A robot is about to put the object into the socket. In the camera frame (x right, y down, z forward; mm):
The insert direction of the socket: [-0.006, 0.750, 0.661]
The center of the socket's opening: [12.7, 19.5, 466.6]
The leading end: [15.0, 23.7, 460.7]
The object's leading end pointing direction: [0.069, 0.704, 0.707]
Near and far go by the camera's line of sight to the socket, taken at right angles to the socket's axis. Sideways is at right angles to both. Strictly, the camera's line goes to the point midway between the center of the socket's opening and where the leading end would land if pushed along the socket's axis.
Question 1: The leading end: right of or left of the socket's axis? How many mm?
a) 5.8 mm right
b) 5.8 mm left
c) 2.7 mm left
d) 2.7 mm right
d
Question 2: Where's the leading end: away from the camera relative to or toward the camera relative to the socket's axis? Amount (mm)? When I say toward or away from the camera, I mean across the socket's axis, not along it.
toward, 7.1 mm
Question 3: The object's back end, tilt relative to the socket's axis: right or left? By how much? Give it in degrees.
left, 4.1°
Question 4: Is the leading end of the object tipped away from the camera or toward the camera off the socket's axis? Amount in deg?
away, 3.9°
